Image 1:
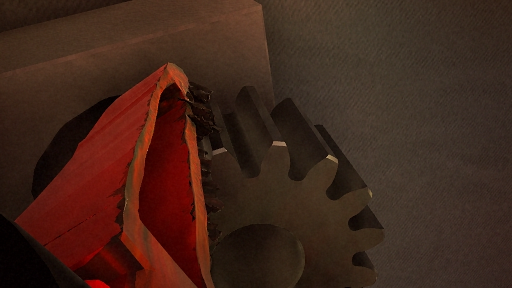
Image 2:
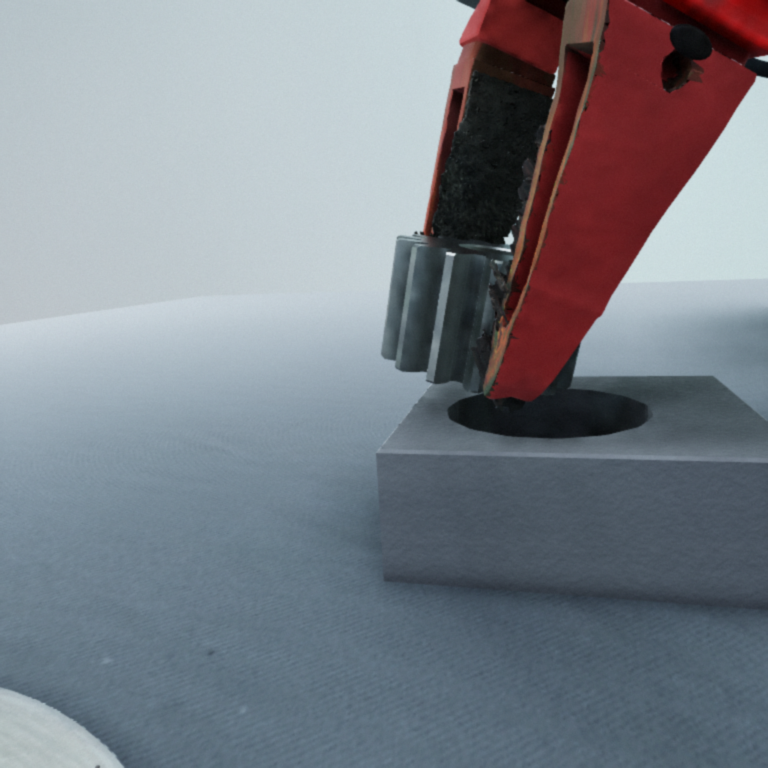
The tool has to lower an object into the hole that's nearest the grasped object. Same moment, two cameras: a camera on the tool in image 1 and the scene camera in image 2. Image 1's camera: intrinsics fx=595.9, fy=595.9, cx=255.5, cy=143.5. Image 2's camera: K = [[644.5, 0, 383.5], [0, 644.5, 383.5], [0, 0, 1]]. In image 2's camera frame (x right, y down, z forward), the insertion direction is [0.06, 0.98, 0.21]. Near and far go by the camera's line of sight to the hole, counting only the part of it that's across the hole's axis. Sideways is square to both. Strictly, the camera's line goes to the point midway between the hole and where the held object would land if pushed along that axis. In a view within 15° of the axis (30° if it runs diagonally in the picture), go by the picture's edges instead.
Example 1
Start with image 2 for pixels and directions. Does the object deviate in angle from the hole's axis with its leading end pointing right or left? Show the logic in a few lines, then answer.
Leading end at (474, 364)
20 mm back along its center line: (490, 275)
If it were straight, that would be at (471, 273)
The difference has a component of 19.0 px right
At about 4.71 px/mm, that's 19.0 / 4.71 = 4.0 mm
Its back end leans asin(4.0 / 20) = 12° that way, so its leading end points left
=> left
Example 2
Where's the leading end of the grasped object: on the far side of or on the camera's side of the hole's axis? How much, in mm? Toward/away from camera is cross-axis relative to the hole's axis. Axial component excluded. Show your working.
Image 2: leading end at (474, 364), hole at (545, 409)
Image 1: leading end at (232, 188), hole at (144, 192)
Let g be the gap along the axis, d the offset away from image 2's camera, and s the offset to the right in image 2
s ≈ -15.4 mm
In image 2 it looks 9.9 mm out along the axis: 0.97 g + 0.25 d + 0.01 s = 9.9
In image 1 it looks 6.8 mm out along the axis: 0.53 g + 0.84 d - 0.08 s = 6.8
Solving: g = 10.3 mm, d = 0.1 mm
=> 0.1 mm to the far side
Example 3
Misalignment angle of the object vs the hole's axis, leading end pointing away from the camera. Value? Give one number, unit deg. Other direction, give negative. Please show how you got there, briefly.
If it were straight, the object would be seen about 79° from end-on
It's seen about 75° from end-on
Its back end leans 79 - 75 = 4° towards the camera, so its leading end points away from the camera
=> 4
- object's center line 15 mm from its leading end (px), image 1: (245, 230)
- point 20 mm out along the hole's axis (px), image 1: (171, 246)
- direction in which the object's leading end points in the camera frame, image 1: [-0.18, -0.41, 0.89]
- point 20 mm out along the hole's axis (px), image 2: (545, 319)
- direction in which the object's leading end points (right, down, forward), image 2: [-0.13, 0.94, 0.31]
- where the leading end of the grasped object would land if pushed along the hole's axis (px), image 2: (475, 409)
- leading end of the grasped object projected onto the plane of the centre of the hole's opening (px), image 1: (215, 164)
